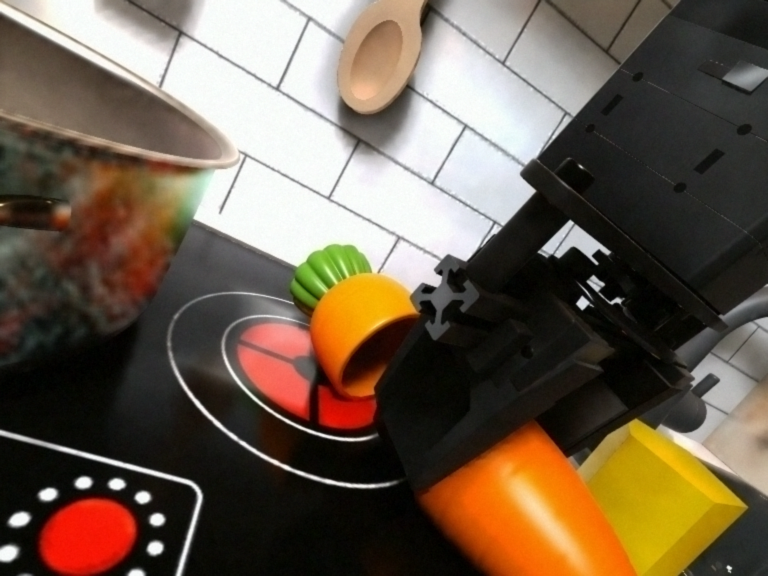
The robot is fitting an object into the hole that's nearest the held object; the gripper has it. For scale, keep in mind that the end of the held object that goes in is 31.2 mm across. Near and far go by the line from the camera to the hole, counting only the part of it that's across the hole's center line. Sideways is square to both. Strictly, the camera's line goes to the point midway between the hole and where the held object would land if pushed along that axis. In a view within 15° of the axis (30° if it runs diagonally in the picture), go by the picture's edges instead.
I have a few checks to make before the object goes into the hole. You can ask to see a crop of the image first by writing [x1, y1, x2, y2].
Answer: [300, 196, 680, 576]
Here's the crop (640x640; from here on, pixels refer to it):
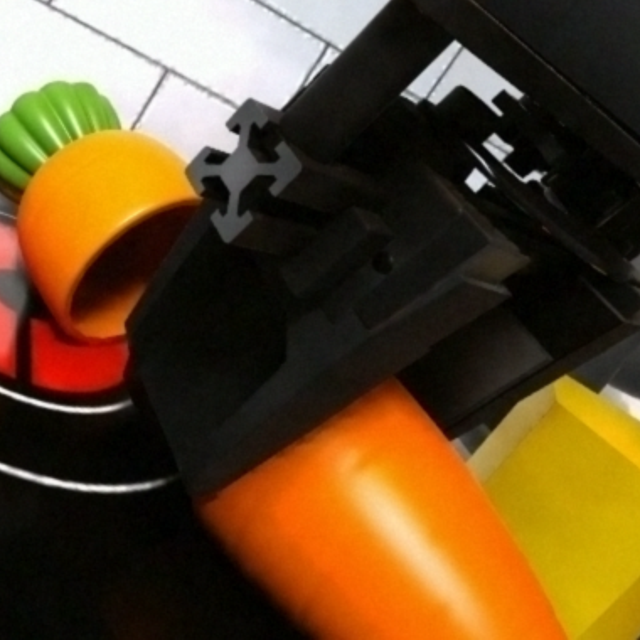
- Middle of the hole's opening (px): (150, 273)
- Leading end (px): (200, 338)
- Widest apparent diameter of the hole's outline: 184 px
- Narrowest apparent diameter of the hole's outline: 88 px
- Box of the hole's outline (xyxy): [70, 204, 224, 336]
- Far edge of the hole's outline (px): (174, 305)
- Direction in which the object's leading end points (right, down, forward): [-0.52, -0.47, 0.71]
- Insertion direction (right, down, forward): [-0.52, -0.62, 0.59]
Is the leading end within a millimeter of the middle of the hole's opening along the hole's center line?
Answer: No
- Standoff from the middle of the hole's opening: 13.9 mm
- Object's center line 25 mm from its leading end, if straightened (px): (292, 461)
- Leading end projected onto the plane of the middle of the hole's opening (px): (158, 281)
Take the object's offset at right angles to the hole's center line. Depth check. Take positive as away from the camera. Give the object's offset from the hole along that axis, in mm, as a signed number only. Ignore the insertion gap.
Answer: +4.3
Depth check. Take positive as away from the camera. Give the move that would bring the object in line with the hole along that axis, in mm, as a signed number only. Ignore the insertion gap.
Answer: -4.3
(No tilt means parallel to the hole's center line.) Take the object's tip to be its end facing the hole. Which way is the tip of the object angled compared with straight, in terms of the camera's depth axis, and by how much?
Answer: Away from the camera, 10°
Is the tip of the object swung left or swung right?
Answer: It's swung left.
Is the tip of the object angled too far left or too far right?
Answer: Too far left
